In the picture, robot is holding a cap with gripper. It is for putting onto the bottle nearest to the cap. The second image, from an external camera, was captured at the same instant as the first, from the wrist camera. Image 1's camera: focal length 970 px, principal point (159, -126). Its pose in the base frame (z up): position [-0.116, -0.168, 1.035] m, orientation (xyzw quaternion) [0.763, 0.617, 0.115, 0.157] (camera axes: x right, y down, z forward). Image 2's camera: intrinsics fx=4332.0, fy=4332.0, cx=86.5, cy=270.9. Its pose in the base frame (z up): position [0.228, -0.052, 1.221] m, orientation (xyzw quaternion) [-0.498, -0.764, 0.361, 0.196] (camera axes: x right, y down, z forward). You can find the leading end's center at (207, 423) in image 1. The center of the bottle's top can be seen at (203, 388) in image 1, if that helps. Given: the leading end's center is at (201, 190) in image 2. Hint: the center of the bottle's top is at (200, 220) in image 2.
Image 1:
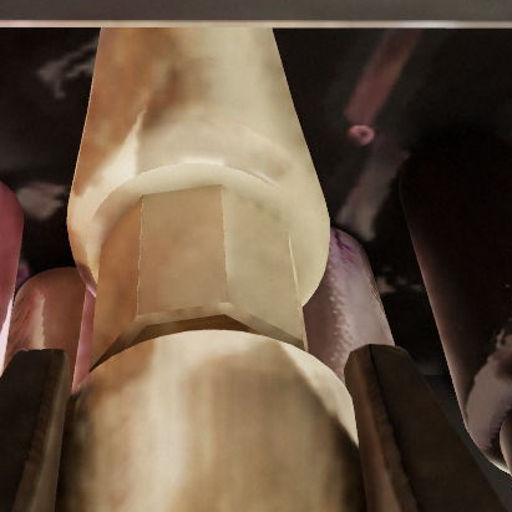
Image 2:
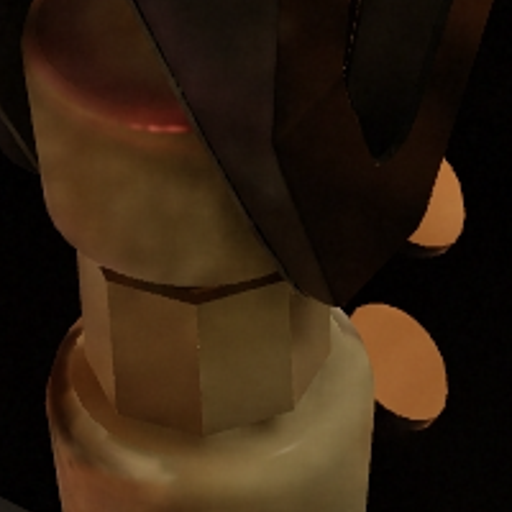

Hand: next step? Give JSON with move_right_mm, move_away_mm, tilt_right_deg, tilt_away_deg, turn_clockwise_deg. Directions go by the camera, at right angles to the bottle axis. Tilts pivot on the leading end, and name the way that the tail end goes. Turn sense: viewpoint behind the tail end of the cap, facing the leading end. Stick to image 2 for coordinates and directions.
{"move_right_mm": -0.2, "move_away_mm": 0.2, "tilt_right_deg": 2, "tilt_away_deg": 2, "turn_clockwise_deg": 0}
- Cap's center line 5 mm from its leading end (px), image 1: (209, 476)
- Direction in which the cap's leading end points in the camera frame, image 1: [0.02, -0.42, 0.91]
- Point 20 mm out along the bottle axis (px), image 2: (191, 46)
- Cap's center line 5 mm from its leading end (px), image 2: (197, 148)
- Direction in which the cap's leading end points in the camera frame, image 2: [0.09, 0.72, 0.69]
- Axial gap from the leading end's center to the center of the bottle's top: 3.8 mm
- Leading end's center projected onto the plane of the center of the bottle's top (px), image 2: (203, 222)
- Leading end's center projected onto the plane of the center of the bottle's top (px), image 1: (206, 388)
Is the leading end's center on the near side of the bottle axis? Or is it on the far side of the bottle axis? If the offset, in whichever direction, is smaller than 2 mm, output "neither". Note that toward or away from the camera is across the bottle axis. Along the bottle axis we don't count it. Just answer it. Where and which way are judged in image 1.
neither
